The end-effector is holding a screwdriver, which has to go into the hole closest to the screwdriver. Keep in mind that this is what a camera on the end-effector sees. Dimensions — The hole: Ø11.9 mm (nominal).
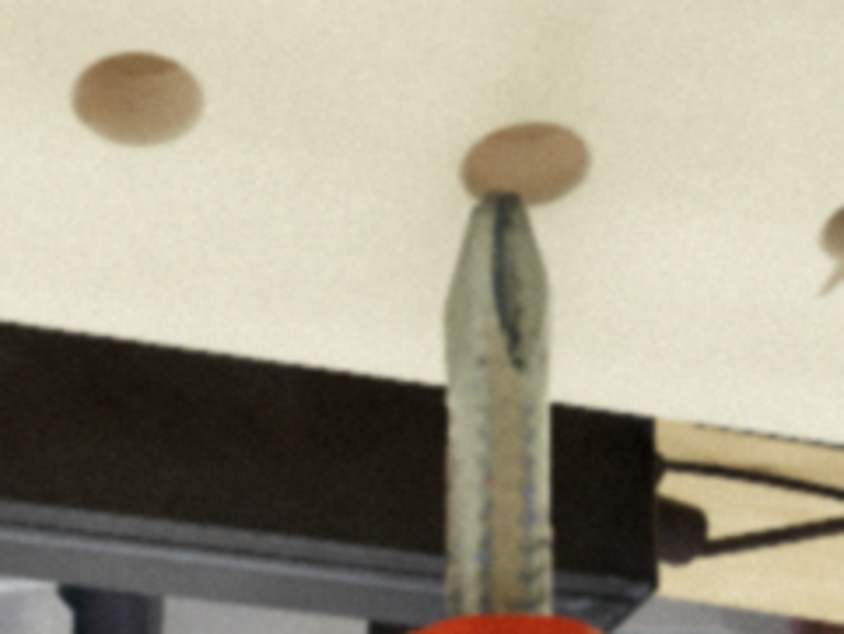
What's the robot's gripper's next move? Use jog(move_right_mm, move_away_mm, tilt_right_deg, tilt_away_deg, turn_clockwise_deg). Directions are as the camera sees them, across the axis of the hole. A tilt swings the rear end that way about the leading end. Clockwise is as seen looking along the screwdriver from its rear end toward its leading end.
jog(2.7, -3.4, 0, 1, 0)
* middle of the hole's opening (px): [525, 167]
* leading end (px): [498, 200]
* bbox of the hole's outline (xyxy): [464, 126, 586, 205]
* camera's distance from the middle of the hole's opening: 20.6 cm
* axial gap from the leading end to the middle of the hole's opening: 1.1 mm
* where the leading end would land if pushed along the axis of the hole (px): [498, 191]
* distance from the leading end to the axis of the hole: 4.4 mm
